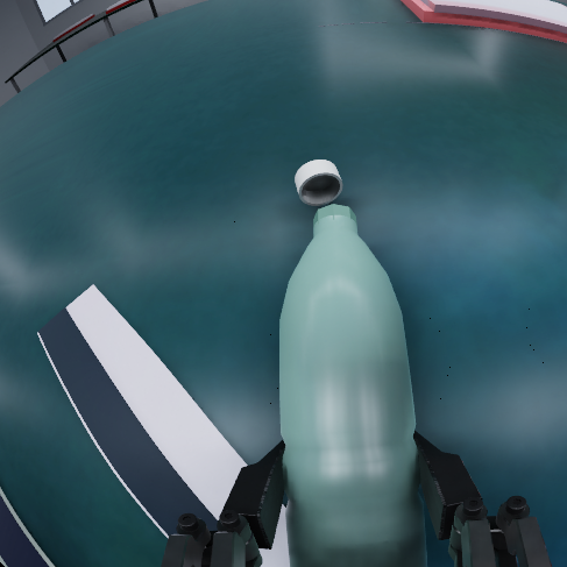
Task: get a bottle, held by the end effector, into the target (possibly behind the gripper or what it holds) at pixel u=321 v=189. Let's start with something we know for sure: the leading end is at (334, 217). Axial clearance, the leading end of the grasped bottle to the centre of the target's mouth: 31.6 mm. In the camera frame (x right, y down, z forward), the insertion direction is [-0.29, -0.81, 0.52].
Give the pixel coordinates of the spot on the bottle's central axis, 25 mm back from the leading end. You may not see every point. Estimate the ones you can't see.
(336, 253)
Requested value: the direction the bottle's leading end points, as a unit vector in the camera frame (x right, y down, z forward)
[-0.07, -0.86, 0.51]
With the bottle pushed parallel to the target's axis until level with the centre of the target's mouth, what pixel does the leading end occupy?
(321, 181)
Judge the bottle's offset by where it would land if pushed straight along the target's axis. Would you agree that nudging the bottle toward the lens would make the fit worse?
Yes
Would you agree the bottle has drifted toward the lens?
Yes
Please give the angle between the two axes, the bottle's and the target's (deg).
13°
